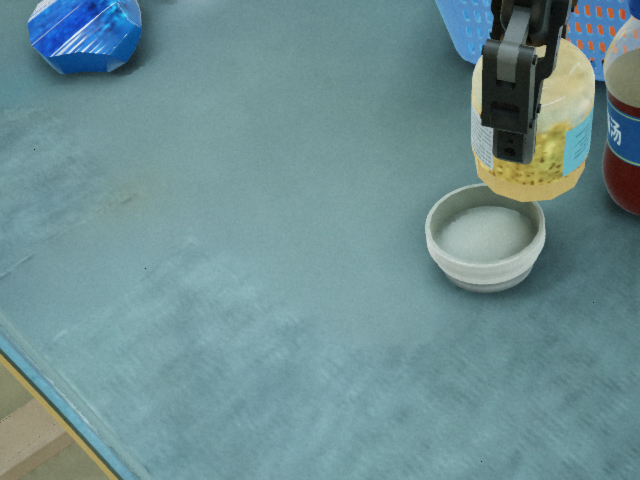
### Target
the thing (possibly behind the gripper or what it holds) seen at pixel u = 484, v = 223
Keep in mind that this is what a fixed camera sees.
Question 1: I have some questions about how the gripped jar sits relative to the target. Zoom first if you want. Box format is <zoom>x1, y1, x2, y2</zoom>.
<zoom>290, 0, 640, 350</zoom>
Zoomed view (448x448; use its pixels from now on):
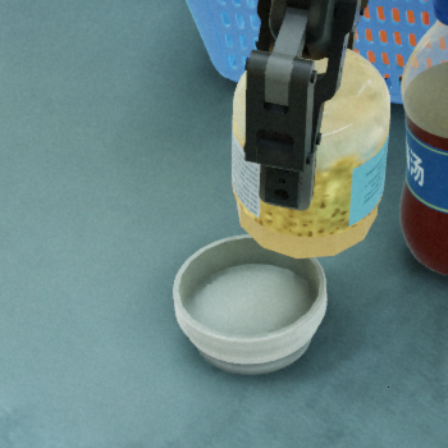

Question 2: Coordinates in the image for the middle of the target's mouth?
(249, 285)

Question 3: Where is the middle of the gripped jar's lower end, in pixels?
(306, 207)

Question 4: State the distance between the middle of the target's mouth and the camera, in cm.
94.9 cm

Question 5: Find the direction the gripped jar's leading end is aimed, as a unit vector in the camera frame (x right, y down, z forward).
[0.06, 0.66, 0.75]

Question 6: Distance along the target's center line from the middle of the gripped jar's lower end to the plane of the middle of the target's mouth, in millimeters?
32.2 mm

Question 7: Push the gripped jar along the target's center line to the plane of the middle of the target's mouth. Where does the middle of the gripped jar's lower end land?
(309, 259)

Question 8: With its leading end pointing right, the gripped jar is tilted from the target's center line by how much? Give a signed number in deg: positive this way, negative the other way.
-4

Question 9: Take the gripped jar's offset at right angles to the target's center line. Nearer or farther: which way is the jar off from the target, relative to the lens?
Farther

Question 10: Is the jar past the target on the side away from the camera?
Yes

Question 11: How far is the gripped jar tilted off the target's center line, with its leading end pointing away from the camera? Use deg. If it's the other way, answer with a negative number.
4

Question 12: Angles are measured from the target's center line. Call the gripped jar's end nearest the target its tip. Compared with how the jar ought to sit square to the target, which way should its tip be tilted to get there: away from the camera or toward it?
Toward it

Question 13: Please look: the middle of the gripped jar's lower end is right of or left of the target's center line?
right

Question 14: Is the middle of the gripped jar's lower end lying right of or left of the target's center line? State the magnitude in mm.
right, 28.1 mm
